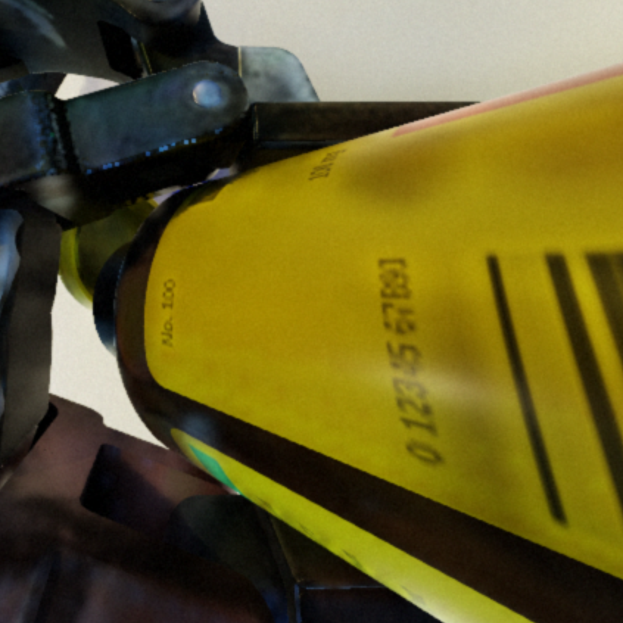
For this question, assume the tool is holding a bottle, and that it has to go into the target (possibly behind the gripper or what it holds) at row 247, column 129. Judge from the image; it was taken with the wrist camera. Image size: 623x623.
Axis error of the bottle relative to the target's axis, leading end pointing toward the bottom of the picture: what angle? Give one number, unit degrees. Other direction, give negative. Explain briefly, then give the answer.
Leading end at (146, 298)
50 mm back along its center line: (342, 317)
If it were straight, that would be at (343, 307)
The difference has a component of 9.3 px toward the bottom of the picture
At about 7.35 px/mm, that's 9.3 / 7.35 = 1.3 mm
Its rear end leans asin(1.3 / 50) = 1° that way, so its leading end points toward the top of the picture
Final answer: -1
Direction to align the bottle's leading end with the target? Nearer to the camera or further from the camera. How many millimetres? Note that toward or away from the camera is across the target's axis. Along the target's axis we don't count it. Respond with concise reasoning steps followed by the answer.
Leading end at (146, 298), target at (129, 247)
Gap along the axis ≈ 15.5 mm
Pushed straight in, it lands at (115, 296)
Its miss has a component of 14.8 px nearer to the camera
Scale that way ≈ 2.82 px/mm
Offset = 14.8 / 2.82 = 5.2 mm
Final answer: 5.2 mm further
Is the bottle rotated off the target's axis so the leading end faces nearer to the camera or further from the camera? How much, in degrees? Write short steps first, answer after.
Leading end at (146, 298)
50 mm back along its center line: (342, 317)
If it were straight, that would be at (343, 307)
The difference has a component of 2.3 px nearer to the camera
At about 3.1 px/mm, that's 2.3 / 3.1 = 0.7 mm
Its rear end leans asin(0.7 / 50) = 1° that way, so its leading end points further from the camera
Final answer: 1° further
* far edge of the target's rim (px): (172, 247)
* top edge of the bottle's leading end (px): (145, 238)
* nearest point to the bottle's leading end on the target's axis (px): (160, 243)
